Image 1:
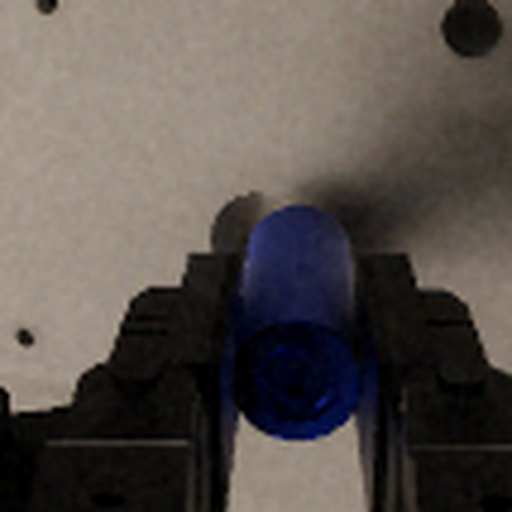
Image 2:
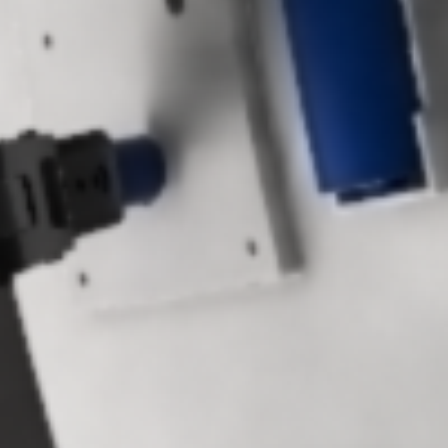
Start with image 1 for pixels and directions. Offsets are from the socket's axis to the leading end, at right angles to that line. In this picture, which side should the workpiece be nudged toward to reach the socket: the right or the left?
It should be nudged toward the left.

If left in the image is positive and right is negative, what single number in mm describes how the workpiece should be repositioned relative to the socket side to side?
+7 mm

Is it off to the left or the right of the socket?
right

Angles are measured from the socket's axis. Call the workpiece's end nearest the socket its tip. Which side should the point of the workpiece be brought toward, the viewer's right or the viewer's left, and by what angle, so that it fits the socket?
The viewer's right, 15°

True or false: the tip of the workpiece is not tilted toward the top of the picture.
True
